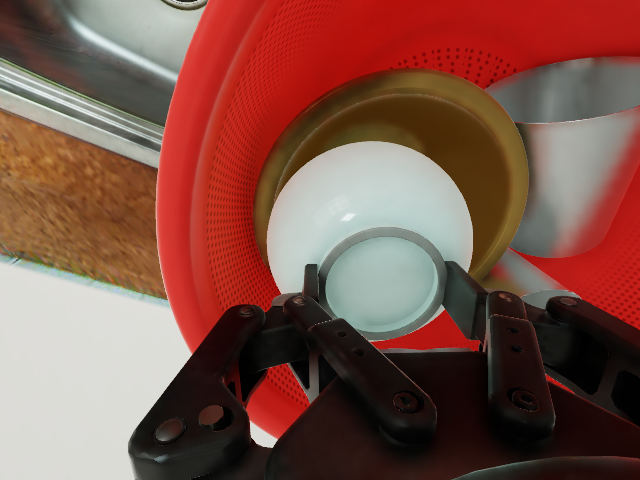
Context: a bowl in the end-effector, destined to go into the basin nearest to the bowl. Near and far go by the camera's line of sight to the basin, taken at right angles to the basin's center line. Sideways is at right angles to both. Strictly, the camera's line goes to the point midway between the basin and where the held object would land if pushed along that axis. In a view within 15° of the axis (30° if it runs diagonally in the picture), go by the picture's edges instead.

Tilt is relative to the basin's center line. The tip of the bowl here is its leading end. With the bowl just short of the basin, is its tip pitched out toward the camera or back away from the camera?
Back away from the camera

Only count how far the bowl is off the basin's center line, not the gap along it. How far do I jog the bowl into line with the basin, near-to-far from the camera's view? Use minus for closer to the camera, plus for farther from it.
+12.0 mm

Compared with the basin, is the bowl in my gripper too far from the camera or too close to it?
It's too close to the camera.

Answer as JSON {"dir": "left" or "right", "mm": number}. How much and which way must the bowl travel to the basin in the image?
{"dir": "right", "mm": 21.3}

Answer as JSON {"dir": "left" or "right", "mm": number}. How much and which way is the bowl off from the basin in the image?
{"dir": "left", "mm": 21.3}

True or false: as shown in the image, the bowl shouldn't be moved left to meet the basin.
True
